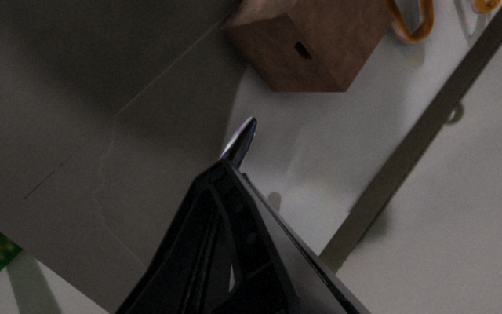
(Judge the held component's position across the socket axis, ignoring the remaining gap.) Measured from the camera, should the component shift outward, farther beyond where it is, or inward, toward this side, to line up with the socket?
Outward

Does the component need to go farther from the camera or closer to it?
Farther from the camera, by 1.9 mm.

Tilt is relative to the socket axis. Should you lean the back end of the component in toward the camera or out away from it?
away

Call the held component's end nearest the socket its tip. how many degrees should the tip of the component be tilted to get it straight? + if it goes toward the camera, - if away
+11°

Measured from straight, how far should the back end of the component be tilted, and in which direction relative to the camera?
11°, away from the camera

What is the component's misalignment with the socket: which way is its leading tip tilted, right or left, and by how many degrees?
Left, 7 degrees

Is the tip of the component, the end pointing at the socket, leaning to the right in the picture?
No

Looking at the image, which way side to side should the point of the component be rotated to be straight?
Right
